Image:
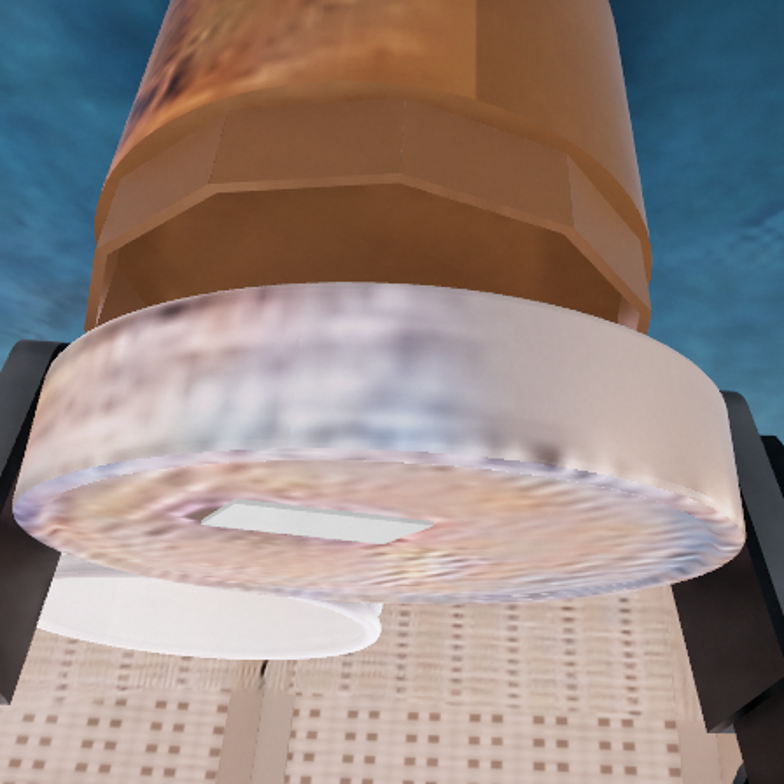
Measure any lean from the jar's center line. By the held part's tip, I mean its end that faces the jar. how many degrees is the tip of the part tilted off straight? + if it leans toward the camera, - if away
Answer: +5°
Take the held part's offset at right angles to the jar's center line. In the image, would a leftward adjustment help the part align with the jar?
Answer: Yes
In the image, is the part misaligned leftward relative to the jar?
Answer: No
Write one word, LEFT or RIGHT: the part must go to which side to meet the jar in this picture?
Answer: LEFT
